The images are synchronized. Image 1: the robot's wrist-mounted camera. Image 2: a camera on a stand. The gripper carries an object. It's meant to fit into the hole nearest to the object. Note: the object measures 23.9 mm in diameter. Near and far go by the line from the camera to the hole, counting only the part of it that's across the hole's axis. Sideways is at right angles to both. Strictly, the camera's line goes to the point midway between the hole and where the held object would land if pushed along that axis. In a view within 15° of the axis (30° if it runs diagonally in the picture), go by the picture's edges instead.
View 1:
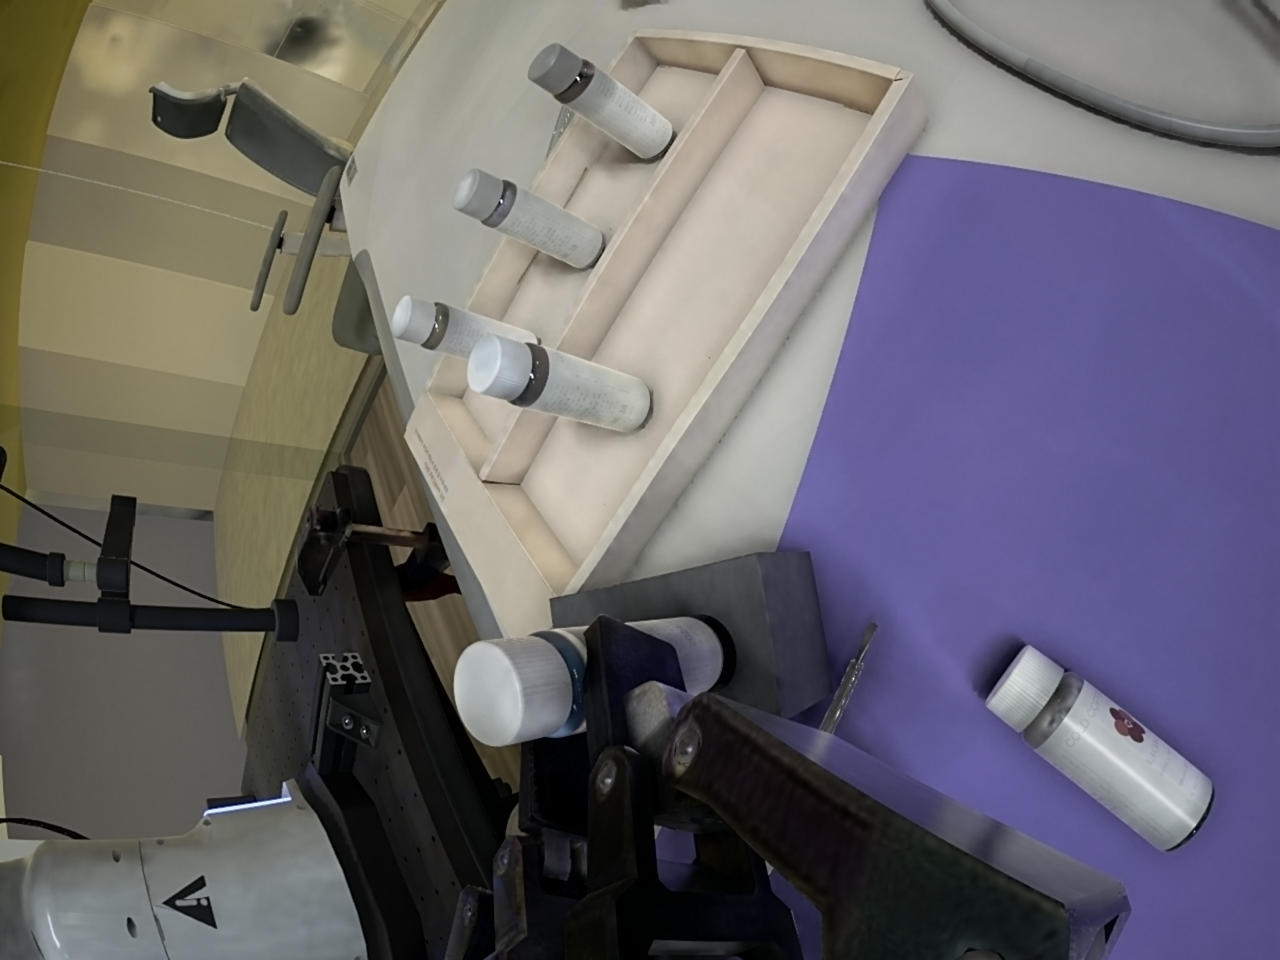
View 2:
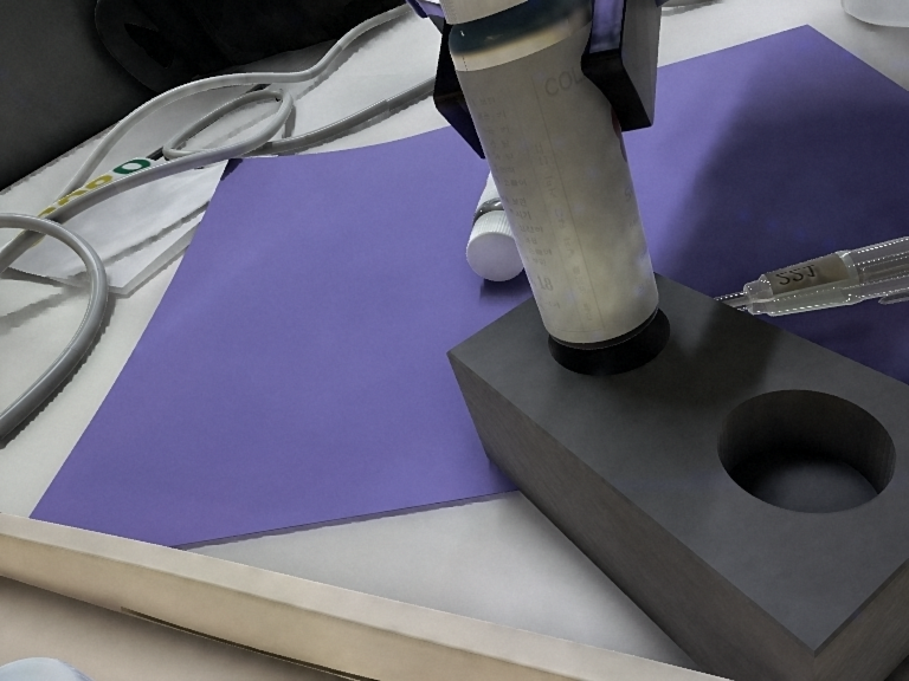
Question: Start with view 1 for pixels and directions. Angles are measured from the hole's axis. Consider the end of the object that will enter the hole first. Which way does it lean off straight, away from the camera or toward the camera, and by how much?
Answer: Away from the camera, 6°
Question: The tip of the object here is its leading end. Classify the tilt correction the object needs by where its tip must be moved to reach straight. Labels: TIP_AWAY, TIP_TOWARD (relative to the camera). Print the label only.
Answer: TIP_TOWARD
